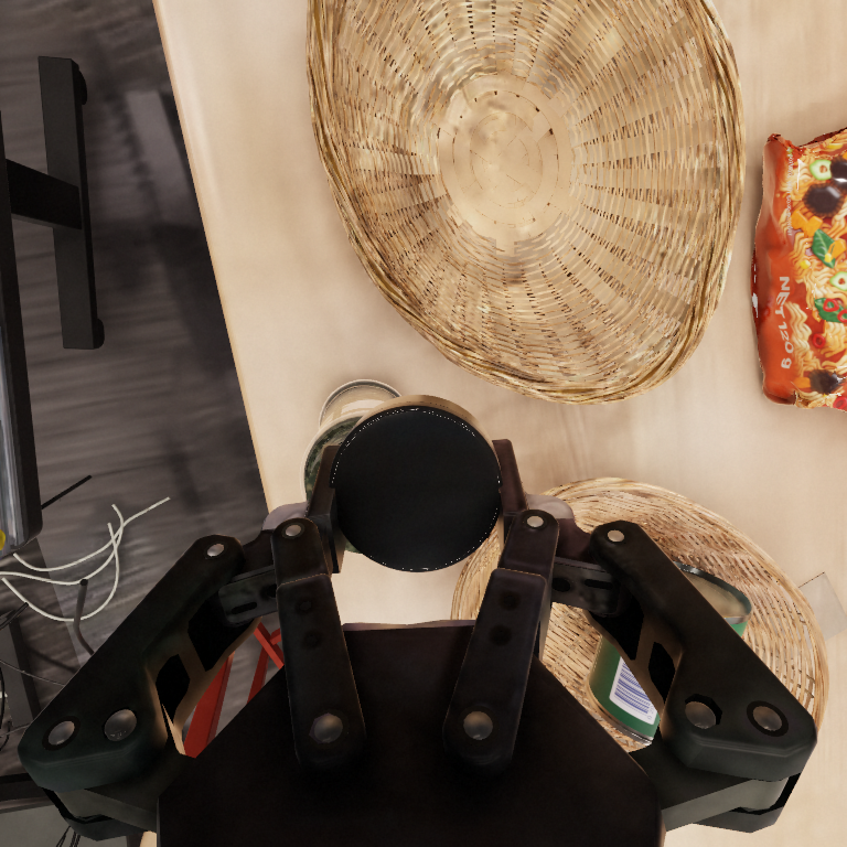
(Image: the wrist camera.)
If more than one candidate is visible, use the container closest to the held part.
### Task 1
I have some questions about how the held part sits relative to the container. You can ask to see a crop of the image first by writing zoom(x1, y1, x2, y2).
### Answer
zoom(260, 290, 660, 690)
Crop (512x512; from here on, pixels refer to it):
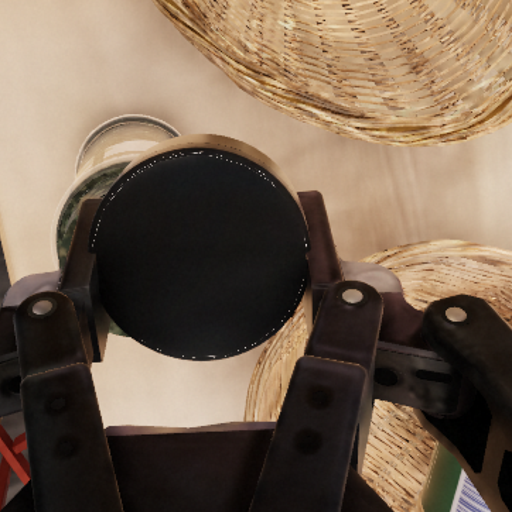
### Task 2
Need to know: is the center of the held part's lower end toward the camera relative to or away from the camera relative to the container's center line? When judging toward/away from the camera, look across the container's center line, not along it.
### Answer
Toward
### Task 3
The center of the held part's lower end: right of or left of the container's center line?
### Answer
Right
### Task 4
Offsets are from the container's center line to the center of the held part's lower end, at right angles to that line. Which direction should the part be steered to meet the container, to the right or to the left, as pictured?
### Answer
It should be steered to the left.
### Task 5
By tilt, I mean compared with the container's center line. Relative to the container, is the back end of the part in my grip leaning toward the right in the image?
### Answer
No
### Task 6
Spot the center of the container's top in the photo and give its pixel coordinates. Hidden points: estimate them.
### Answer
[139, 263]
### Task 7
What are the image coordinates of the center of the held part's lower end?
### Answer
[203, 233]
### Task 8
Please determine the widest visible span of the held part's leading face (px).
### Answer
203
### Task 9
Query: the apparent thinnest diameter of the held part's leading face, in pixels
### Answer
193
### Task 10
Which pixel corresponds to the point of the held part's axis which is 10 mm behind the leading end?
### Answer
[200, 245]
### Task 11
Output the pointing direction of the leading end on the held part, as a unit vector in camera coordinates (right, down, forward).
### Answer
[0.05, -0.20, 0.98]
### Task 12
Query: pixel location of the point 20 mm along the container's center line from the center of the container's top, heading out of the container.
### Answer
[140, 291]
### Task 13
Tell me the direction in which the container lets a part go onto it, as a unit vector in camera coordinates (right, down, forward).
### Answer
[-0.11, -0.20, 0.97]
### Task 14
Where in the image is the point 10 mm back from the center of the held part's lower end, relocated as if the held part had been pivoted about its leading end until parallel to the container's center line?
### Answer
[207, 245]
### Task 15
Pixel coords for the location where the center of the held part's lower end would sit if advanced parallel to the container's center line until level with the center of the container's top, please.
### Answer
[198, 221]
